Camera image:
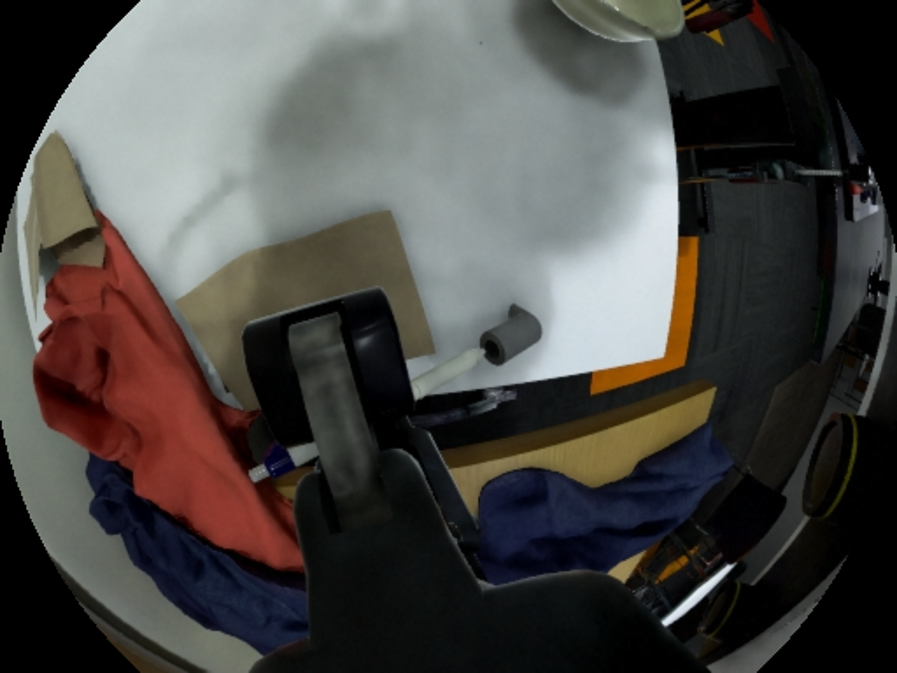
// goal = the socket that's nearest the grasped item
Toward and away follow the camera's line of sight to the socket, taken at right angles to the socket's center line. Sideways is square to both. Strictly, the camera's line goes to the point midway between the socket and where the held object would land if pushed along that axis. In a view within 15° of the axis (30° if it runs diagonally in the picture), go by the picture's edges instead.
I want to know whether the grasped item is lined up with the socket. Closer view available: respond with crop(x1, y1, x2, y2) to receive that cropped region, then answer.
crop(380, 250, 560, 430)
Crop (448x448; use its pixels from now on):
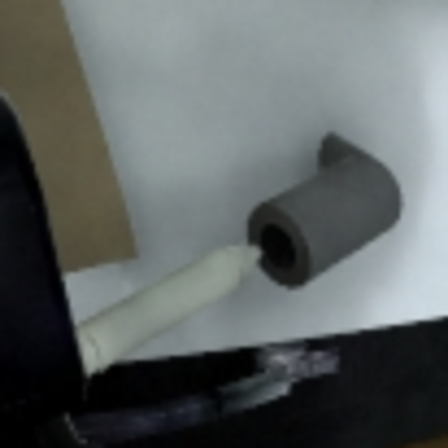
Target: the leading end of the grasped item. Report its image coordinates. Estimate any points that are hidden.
(257, 250)
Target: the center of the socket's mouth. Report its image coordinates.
(277, 247)
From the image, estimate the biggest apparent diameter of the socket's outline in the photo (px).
50
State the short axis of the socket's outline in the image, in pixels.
30
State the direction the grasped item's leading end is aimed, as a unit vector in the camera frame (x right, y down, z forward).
[0.74, -0.36, 0.57]
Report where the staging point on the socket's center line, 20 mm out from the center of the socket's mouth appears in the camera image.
(216, 282)
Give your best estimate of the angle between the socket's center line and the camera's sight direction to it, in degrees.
53
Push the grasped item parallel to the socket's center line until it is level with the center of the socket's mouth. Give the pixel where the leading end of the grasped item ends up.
(269, 243)
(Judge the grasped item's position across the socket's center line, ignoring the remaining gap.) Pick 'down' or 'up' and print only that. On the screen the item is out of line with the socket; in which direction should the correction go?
down
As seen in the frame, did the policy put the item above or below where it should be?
Above
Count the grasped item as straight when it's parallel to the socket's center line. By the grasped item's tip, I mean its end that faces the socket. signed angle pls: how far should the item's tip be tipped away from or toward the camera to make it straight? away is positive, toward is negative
-4°
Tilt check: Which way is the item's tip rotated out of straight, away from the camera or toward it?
The tip is rotated 4° away from the camera.
